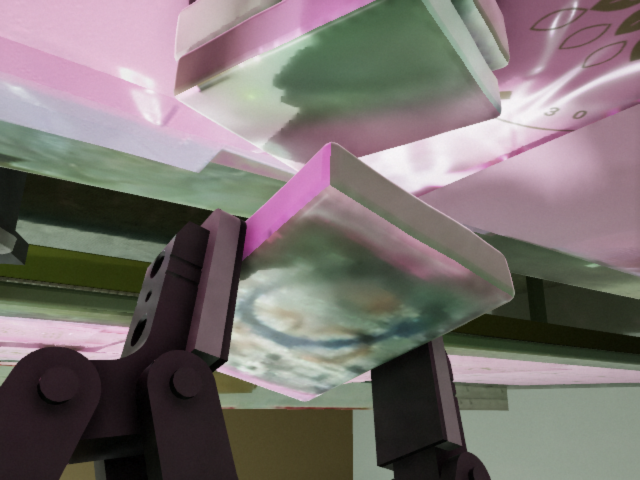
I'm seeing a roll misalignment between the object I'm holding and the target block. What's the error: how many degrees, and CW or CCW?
17° CCW
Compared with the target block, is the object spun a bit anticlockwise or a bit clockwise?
anticlockwise
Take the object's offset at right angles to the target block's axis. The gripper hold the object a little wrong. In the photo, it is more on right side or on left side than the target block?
Left side
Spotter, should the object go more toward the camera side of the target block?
Yes
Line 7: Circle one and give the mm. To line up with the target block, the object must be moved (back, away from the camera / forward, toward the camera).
Forward, toward the camera, 8.7 mm
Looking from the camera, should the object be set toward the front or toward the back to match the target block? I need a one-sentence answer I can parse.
It should be set toward the front.
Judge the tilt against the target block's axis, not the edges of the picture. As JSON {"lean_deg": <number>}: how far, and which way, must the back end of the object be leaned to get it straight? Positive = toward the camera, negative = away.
{"lean_deg": -22}
